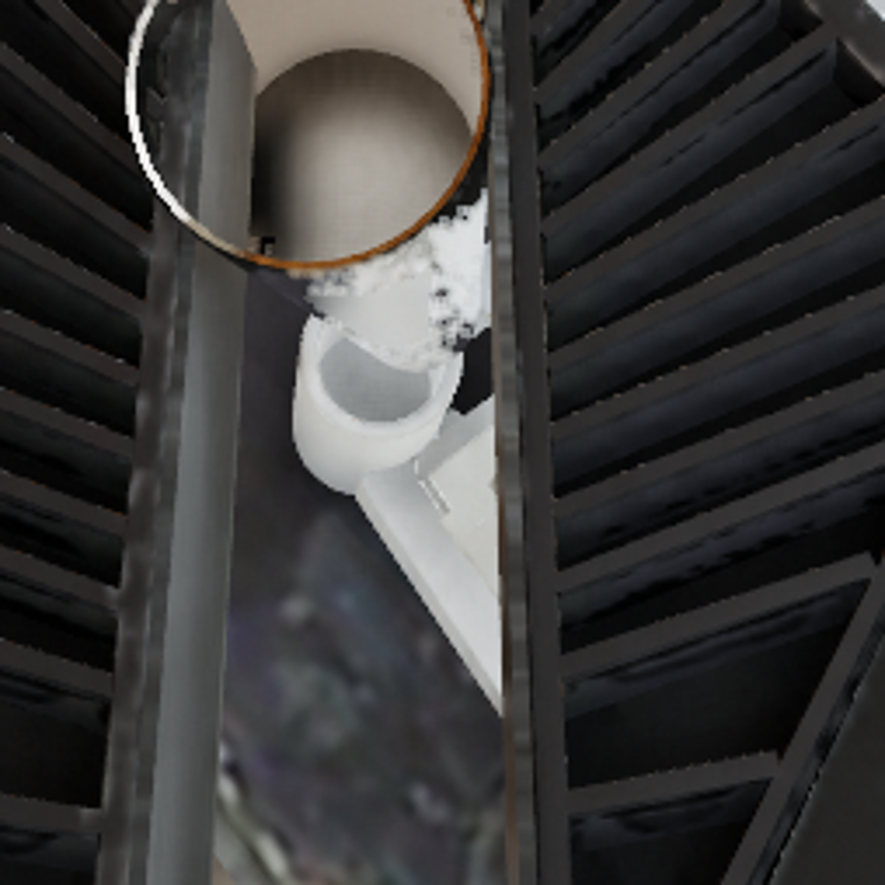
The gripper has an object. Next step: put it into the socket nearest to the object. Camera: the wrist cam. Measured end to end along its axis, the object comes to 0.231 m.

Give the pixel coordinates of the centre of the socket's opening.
(381, 355)

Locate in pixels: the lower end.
(416, 306)

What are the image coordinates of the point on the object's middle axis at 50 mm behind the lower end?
(407, 287)

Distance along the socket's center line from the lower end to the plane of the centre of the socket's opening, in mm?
Hard to tell from nearly end-on: roughly 0 to 13 mm. A look from the side would help.

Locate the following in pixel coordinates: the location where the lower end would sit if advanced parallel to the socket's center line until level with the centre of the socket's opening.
(415, 310)

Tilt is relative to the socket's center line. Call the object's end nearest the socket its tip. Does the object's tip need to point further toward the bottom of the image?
Yes

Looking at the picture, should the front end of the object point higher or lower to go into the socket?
lower

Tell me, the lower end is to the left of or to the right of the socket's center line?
right

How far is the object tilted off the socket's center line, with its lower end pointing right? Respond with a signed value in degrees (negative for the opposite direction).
4

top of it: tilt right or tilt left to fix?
right

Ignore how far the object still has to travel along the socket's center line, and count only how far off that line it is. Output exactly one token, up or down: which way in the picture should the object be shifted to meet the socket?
down

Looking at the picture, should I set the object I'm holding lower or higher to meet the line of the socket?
lower
